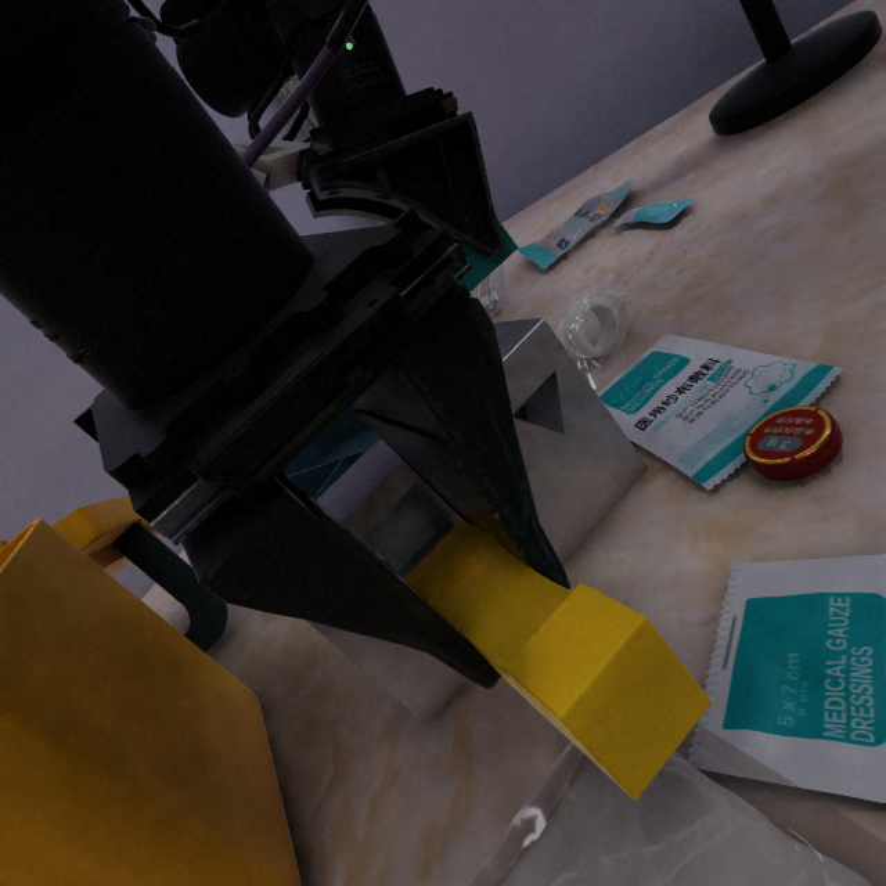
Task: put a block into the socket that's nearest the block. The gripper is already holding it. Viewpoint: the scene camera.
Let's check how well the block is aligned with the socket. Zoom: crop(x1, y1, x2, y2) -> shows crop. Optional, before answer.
crop(360, 380, 830, 850)
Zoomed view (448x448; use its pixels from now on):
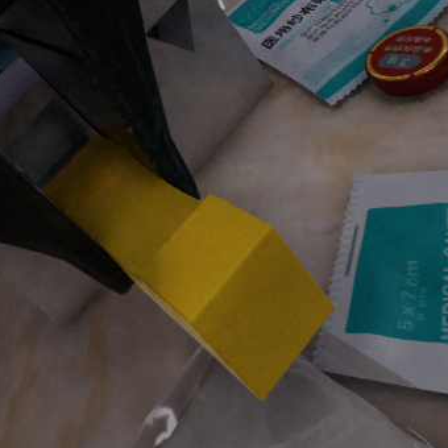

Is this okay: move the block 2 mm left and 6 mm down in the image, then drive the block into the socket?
Not yet. That move goes the wrong way. Shift the block 2 mm left and 6 mm up in the image. Then guide it straight in.

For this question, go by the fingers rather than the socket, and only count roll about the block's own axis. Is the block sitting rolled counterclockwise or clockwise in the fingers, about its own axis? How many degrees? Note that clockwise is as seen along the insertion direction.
1 deg clockwise

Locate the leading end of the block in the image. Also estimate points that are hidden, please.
(94, 189)

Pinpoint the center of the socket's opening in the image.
(58, 150)

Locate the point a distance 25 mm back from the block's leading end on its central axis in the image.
(134, 218)

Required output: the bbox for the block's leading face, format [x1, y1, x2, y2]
[40, 132, 144, 244]

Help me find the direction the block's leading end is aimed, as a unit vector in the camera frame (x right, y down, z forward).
[-0.39, -0.11, 0.91]

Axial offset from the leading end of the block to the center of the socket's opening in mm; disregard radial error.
24 mm

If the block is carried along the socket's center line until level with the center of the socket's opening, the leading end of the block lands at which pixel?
(64, 166)

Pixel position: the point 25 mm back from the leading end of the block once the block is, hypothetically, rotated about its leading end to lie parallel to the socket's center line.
(135, 220)
